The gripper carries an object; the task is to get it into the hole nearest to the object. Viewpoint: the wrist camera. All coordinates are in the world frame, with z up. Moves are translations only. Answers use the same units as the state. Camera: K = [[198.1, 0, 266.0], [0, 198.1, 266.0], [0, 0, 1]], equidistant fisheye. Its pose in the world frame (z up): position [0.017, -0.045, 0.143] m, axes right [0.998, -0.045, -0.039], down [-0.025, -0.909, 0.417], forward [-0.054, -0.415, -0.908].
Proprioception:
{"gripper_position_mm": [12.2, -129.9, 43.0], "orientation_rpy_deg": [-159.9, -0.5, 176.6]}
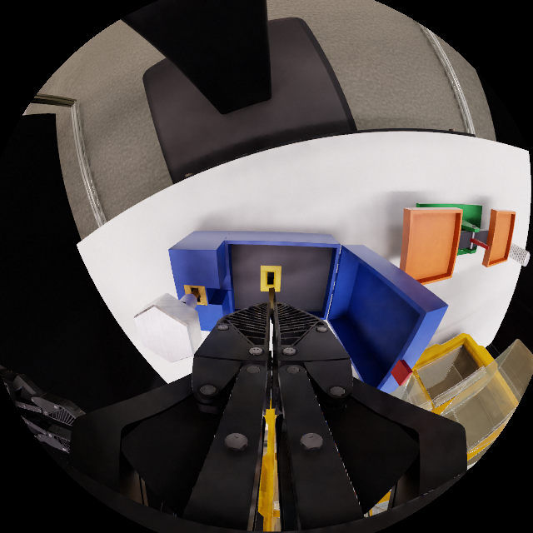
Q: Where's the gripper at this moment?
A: [12.2, -129.9, 43.0]

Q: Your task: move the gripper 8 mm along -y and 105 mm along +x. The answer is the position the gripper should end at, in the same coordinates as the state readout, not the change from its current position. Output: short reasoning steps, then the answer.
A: Now at [12.2, -129.9, 43.0]
Move by [105.0, -8.0, 0.0]
x: 12.2 + 105.0 = 117.2
y: -129.9 - 8.0 = -137.9
z: 43.0 + 0.0 = 43.0
So: [117.2, -137.9, 43.0]

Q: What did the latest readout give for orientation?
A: [-159.9, -0.5, 176.6]
